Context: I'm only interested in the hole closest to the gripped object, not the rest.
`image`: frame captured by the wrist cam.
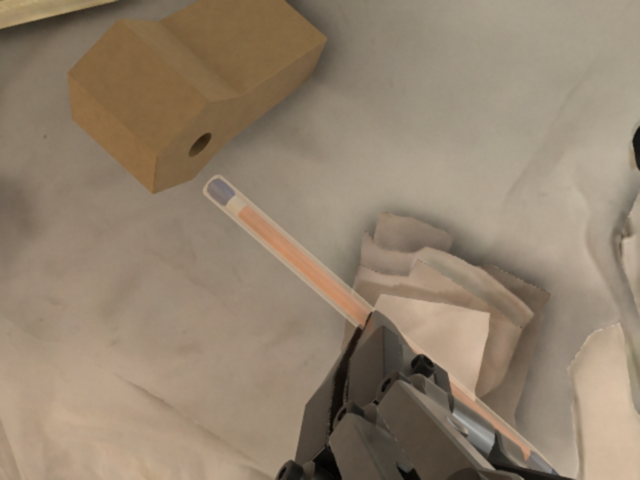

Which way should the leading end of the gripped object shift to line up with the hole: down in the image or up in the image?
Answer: Up
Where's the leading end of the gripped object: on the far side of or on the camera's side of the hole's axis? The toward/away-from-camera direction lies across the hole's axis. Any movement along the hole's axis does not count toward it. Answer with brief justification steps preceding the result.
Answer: Leading end at [210, 183], hole at [200, 144]
Gap along the axis ≈ 11.1 mm
Pushed straight in, it lands at [184, 159]
Its miss has a component of 1.8 px towards the camera
Scale that way ≈ 1.11 px/mm
Offset = 1.8 / 1.11 = 1.6 mm
Answer: Camera's side
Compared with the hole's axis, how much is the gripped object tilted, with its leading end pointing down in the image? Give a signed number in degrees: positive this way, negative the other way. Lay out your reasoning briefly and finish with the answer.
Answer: Leading end at [210, 183]
50 mm back along its center line: [333, 290]
If it were straight, that would be at [330, 293]
The difference has a component of 4.7 px up in the image
At about 3.33 px/mm, that's 4.7 / 3.33 = 1.4 mm
Its back end leans asin(1.4 / 50) = 2° that way, so its leading end points down in the image
Answer: 2
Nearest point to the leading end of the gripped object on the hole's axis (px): [226, 168]
